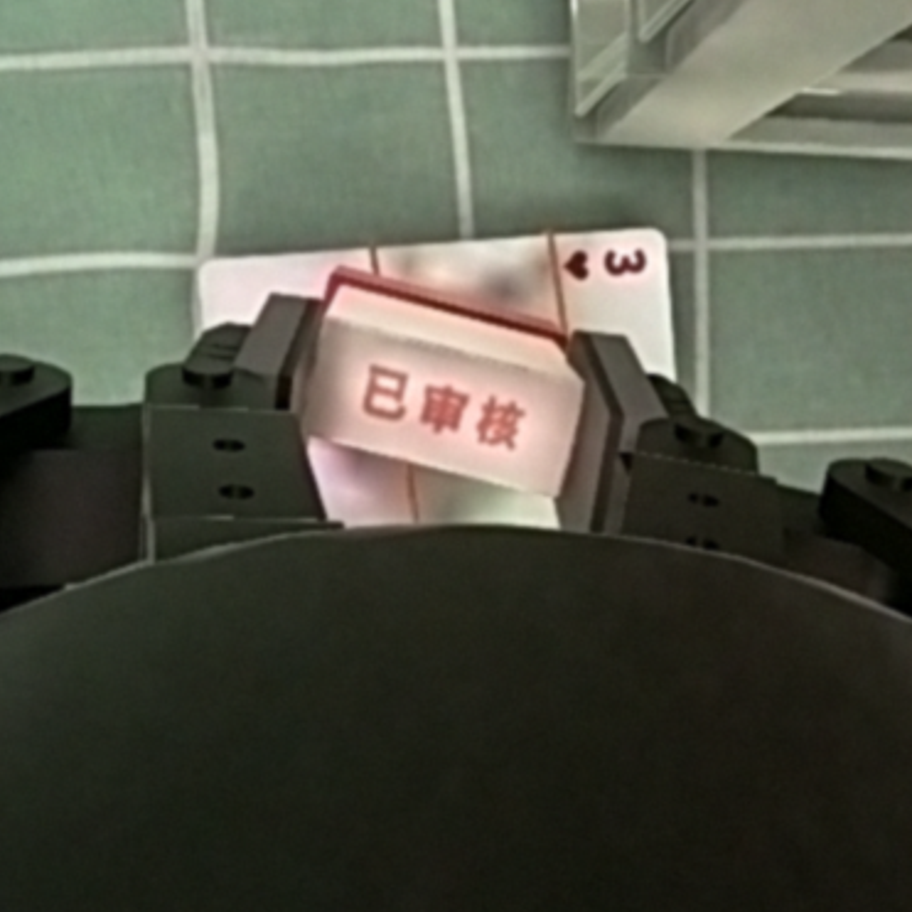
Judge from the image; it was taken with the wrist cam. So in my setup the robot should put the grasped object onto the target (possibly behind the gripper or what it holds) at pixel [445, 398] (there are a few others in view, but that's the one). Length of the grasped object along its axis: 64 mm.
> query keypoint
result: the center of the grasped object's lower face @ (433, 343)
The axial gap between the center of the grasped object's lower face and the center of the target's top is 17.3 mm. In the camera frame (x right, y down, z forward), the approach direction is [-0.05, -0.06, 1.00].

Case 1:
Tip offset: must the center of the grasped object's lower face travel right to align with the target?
Yes

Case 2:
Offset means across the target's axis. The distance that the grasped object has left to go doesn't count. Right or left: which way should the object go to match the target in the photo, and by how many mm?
Right, 2.9 mm

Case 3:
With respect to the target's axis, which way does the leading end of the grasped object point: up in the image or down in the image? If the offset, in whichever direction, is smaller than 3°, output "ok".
Up

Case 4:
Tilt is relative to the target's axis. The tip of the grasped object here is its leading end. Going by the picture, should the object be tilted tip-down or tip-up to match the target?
tip-down

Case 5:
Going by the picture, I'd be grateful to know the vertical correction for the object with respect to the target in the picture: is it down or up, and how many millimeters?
Down, 9.7 mm

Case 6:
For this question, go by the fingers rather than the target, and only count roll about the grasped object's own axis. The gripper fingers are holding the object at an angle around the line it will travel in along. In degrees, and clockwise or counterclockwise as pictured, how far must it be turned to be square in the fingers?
7.9 degrees, counterclockwise

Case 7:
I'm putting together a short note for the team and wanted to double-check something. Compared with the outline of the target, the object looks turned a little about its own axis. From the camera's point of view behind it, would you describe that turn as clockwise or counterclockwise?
Clockwise

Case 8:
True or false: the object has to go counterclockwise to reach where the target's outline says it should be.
True.

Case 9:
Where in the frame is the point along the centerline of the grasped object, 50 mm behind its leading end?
(440, 390)

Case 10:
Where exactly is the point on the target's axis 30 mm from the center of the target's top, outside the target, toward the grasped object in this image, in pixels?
(455, 404)

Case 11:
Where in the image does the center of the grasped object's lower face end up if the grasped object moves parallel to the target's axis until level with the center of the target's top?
(429, 344)

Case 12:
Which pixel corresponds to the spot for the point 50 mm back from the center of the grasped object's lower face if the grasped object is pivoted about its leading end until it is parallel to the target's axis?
(448, 341)

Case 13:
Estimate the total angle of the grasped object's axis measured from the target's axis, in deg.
7.4°
